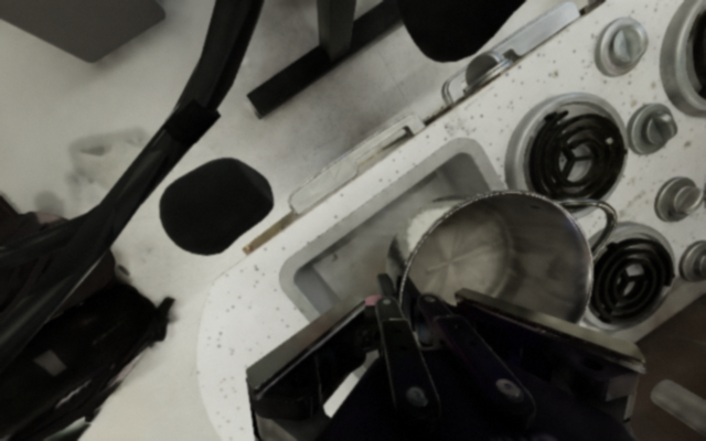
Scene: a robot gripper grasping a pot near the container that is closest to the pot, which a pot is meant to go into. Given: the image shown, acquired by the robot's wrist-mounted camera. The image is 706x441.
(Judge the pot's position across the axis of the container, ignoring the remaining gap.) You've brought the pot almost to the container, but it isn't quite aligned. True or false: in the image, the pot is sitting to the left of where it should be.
False
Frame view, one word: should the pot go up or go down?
down
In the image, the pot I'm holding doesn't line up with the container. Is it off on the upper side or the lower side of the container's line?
upper
